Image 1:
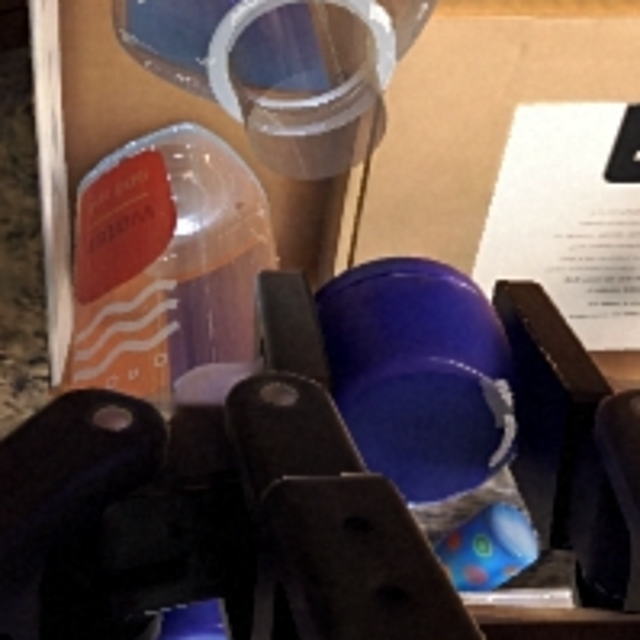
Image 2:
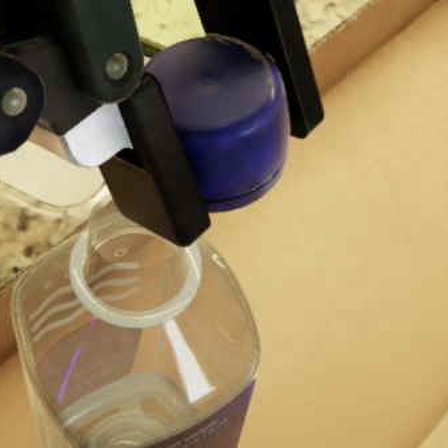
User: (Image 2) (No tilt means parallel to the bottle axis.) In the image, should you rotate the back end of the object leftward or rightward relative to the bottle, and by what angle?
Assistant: Rightward, 9°

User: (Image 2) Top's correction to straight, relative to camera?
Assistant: 3° toward the camera.

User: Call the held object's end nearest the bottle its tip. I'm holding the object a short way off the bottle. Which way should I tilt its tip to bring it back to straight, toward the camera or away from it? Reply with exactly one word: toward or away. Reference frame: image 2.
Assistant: away

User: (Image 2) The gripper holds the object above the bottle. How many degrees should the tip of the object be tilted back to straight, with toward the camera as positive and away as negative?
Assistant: -3°

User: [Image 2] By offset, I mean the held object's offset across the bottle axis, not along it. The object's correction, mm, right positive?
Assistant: -16.0 mm

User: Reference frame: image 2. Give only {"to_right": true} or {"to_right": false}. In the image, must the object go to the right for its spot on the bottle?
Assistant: {"to_right": false}

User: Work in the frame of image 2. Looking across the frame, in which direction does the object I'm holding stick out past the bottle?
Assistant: To the right.

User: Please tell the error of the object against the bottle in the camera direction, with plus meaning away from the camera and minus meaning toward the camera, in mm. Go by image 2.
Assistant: -2.7 mm
